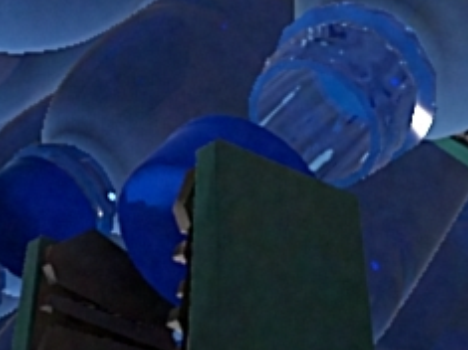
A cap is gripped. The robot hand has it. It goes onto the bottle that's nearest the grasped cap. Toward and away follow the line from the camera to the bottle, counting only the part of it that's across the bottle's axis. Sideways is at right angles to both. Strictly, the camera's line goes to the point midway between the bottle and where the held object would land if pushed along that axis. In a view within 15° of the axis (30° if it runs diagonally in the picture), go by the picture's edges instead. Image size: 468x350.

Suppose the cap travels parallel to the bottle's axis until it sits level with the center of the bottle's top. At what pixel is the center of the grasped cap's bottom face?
(303, 139)
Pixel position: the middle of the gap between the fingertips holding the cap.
(181, 230)
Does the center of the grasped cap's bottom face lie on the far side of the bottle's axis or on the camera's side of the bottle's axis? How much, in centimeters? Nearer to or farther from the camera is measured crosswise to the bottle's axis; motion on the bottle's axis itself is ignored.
0.35 cm to the far side
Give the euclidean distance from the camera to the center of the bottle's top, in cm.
15.8 cm
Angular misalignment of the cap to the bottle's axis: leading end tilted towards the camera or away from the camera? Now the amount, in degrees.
0.7 degrees towards
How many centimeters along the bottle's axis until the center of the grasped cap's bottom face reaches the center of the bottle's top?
2.02 cm
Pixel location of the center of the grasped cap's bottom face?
(242, 200)
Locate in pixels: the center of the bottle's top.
(312, 125)
